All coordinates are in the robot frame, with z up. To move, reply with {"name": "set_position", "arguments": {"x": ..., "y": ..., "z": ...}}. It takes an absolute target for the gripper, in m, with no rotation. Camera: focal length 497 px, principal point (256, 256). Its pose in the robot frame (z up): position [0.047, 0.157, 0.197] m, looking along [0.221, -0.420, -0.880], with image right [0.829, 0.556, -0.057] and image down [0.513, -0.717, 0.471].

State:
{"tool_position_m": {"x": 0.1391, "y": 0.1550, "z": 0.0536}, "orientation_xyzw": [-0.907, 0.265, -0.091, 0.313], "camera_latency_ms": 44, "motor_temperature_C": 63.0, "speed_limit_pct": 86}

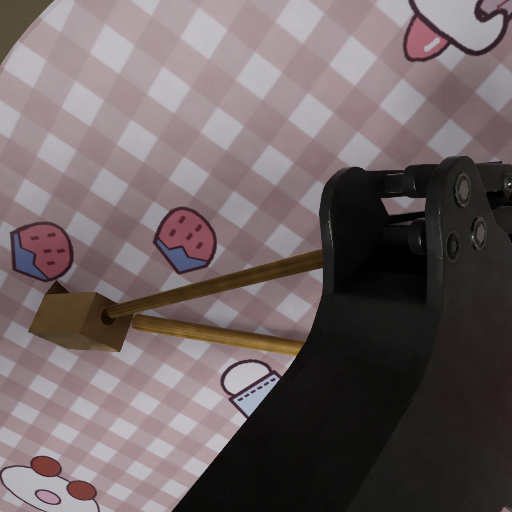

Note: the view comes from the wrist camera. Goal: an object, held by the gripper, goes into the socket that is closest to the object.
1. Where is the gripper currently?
{"x": 0.1391, "y": 0.1550, "z": 0.0536}
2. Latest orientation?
[-0.907, 0.265, -0.091, 0.313]
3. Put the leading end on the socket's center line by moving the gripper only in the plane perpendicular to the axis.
{"name": "set_position", "arguments": {"x": 0.1405, "y": 0.1539, "z": 0.0540}}
